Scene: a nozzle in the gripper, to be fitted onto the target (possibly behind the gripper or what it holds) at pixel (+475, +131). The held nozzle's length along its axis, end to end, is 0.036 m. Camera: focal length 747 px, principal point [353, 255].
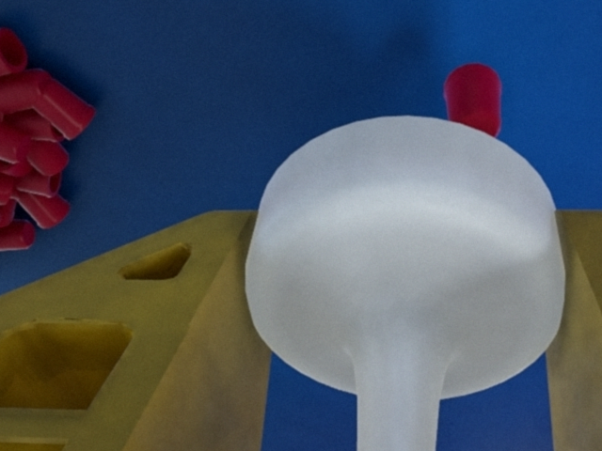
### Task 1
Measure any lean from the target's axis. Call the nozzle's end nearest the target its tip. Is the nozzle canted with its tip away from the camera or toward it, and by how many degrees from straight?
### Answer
Tip away from the camera, 2.1°
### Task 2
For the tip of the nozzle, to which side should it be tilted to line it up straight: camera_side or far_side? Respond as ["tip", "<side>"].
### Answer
["tip", "camera_side"]
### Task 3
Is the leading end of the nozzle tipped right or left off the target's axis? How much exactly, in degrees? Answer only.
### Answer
0.8° right
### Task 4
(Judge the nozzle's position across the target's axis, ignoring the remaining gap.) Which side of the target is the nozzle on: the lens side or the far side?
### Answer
the lens side
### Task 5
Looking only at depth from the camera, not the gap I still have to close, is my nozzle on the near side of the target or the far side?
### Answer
It's on the near side.
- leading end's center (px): [405, 237]
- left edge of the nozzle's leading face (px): [261, 240]
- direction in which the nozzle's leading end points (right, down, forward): [0.08, -0.71, 0.70]
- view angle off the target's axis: 38.4°
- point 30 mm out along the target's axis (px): [488, 297]
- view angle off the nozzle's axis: 44.2°
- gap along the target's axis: 27.6 mm
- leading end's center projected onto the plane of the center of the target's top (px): [408, 88]
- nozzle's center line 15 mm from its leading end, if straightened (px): [403, 350]
